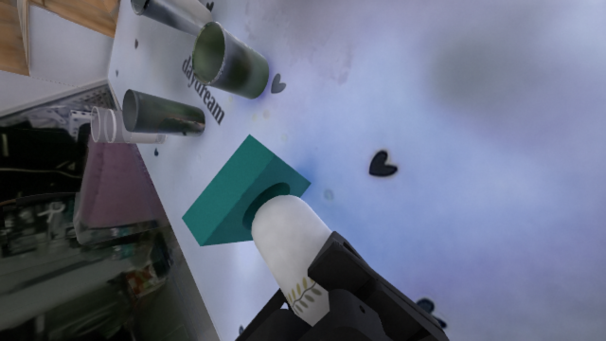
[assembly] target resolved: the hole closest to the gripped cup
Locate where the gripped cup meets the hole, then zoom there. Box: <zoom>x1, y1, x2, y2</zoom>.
<zoom>210, 100, 380, 270</zoom>
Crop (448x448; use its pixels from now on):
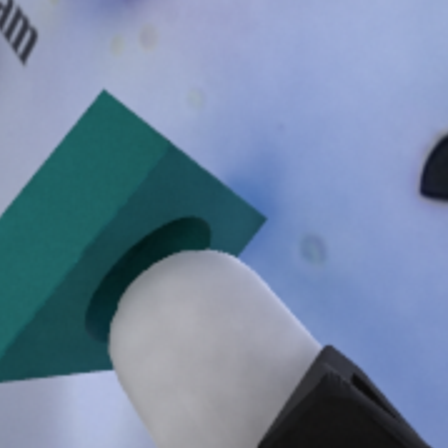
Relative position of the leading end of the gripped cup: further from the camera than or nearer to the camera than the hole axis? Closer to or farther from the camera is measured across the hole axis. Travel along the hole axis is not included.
nearer
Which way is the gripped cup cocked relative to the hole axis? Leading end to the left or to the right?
right
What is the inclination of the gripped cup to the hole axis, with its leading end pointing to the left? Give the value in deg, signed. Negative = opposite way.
-7.7
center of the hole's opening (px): (153,280)
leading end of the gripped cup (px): (162,286)
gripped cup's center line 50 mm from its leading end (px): (241,395)
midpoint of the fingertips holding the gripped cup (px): (275,427)
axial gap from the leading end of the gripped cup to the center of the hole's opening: 8.4 mm
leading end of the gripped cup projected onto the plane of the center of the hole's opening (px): (148,272)
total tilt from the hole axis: 7.7°
